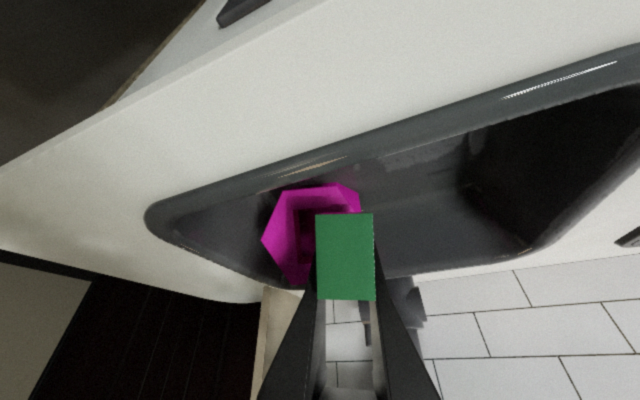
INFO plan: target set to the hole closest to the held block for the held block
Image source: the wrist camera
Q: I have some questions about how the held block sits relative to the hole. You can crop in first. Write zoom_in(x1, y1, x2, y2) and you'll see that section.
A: zoom_in(260, 160, 430, 330)
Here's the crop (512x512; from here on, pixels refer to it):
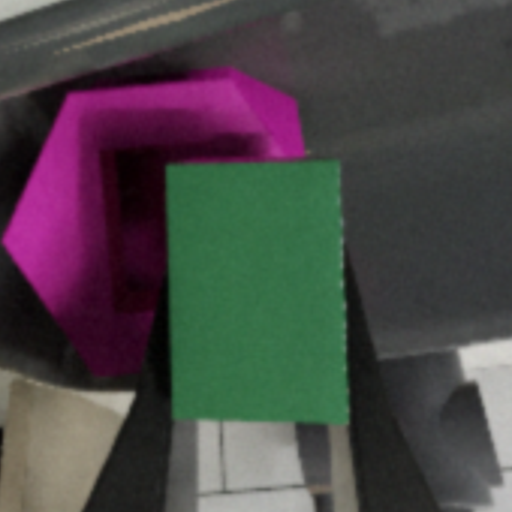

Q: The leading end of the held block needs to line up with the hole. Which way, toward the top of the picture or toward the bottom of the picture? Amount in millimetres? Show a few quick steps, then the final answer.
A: Leading end at (258, 252), hole at (162, 227)
Gap along the axis ≈ 21.9 mm
Pushed straight in, it lands at (254, 234)
Its miss has a component of 6.2 px toward the bottom of the picture
Scale that way ≈ 4.25 px/mm
Offset = 6.2 / 4.25 = 1.5 mm
So: up, 1.5 mm

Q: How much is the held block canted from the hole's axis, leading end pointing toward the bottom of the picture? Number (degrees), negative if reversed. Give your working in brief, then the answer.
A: Leading end at (258, 252)
30 mm back along its center line: (255, 282)
If it were straight, that would be at (266, 287)
The difference has a component of 4.2 px toward the top of the picture
At about 6.35 px/mm, that's 4.2 / 6.35 = 0.7 mm
Its tail end leans asin(0.7 / 30) = 1° that way, so its leading end points toward the bottom of the picture
So: +1

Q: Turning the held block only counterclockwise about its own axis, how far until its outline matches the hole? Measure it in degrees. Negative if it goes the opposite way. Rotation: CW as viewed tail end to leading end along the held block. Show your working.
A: Across its leading end, its midline runs from (194, 252) to (324, 251)
Matched to the hole, that would run from (194, 256) to (323, 247)
So it's rolled about 4° clockwise
So: +4

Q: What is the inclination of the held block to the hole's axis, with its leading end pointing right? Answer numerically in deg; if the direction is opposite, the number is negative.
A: +3

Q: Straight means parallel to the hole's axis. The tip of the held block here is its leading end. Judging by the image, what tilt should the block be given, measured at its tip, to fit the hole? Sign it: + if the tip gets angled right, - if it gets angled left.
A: -3°

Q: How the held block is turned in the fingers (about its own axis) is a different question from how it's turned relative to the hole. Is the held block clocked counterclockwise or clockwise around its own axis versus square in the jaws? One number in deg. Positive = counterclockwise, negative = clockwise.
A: +1
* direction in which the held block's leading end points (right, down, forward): [0.13, 0.03, 0.99]
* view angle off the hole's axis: 10 deg
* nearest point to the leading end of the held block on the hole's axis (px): (150, 243)
